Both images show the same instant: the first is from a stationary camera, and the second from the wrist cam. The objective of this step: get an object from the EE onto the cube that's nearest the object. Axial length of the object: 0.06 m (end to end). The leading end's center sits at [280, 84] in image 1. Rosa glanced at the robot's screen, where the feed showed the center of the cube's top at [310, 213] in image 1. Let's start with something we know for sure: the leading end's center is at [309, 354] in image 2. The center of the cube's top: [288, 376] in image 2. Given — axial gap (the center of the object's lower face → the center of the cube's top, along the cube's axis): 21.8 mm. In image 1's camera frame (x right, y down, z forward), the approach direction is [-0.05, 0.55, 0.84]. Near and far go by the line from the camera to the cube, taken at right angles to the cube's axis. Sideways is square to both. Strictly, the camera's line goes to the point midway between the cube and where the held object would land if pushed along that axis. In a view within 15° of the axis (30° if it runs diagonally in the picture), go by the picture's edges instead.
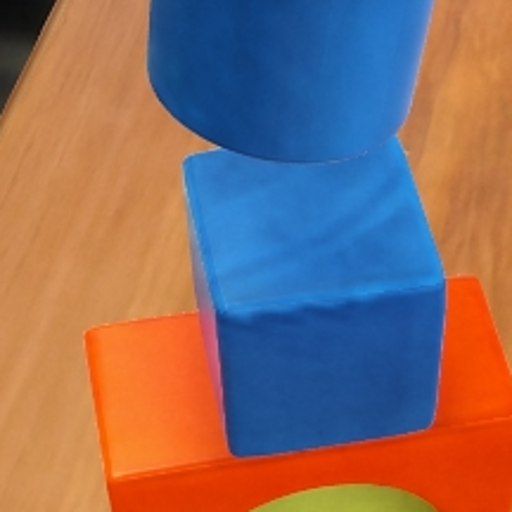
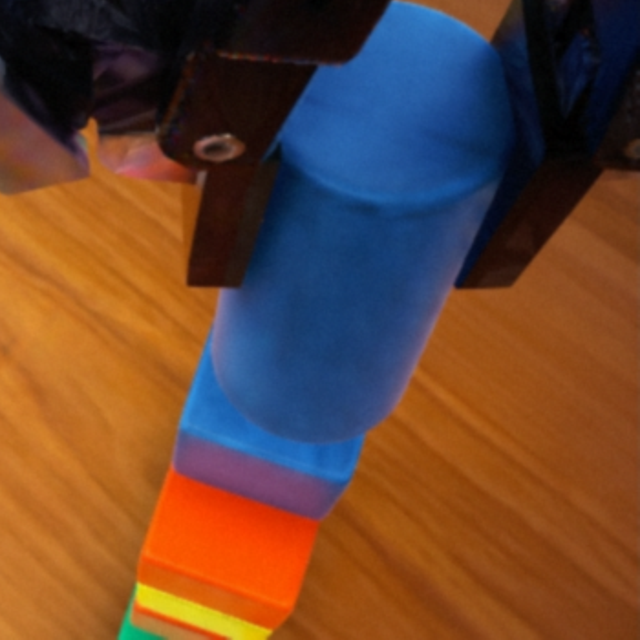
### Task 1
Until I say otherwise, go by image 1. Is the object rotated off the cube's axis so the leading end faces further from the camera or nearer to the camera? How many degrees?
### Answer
3.6° nearer
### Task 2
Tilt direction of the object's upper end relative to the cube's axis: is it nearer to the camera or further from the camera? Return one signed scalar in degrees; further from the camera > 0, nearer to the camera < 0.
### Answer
+3.6
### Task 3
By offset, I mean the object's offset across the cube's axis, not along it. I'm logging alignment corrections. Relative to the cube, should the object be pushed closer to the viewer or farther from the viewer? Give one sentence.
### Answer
It should be pushed farther from the viewer.
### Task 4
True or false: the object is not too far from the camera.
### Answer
True
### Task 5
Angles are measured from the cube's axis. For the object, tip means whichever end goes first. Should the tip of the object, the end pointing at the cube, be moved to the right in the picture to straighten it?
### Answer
Yes
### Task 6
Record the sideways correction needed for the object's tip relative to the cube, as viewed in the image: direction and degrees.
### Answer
Right, 8.3°
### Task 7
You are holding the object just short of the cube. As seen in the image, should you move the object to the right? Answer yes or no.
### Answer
Yes
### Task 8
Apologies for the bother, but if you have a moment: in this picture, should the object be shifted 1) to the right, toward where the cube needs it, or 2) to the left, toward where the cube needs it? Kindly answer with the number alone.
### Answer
1
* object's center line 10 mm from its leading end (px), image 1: [290, 7]
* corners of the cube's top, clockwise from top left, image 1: [177, 148], [397, 121], [451, 281], [214, 315]
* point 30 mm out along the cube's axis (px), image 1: [305, 12]
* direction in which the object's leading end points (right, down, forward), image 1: [-0.19, 0.60, 0.78]
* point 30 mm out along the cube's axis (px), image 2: [314, 312]
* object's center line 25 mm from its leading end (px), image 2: [336, 266]
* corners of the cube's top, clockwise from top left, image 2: [228, 272], [397, 325], [352, 487], [176, 428]
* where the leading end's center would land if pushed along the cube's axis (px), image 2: [290, 397]
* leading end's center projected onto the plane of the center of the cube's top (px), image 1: [286, 224]
